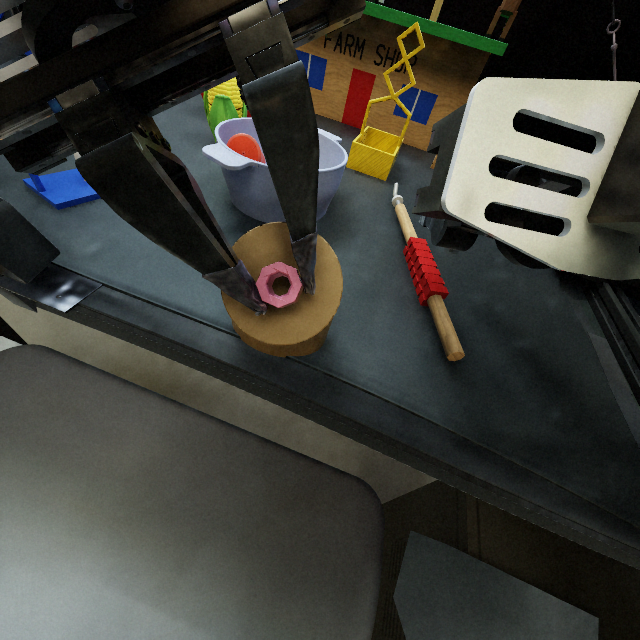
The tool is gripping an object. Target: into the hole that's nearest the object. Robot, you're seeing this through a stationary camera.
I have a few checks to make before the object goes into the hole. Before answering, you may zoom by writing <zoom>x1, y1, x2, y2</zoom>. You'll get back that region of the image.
<zoom>230, 230, 330, 330</zoom>
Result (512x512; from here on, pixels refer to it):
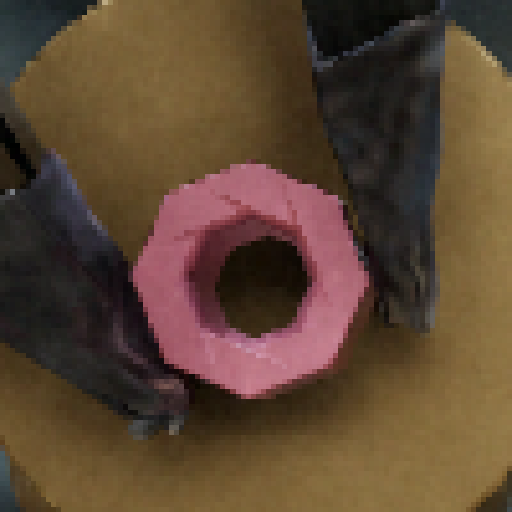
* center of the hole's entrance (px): [262, 276]
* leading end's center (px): [270, 290]
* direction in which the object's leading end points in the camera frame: [0.01, -0.05, 1.00]
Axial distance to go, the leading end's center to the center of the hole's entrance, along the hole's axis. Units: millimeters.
Unclear from nearly end-on: roughly 0 to 6 mm. A side view would settle it.
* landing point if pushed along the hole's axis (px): [273, 291]
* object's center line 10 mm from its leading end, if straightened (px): [254, 282]
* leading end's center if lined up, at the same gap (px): [259, 274]
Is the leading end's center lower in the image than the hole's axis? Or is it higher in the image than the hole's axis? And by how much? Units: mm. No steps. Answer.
lower, 1.5 mm
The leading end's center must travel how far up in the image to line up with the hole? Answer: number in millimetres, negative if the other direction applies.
1.5
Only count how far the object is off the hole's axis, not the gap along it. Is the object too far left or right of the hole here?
right
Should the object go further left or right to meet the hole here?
left
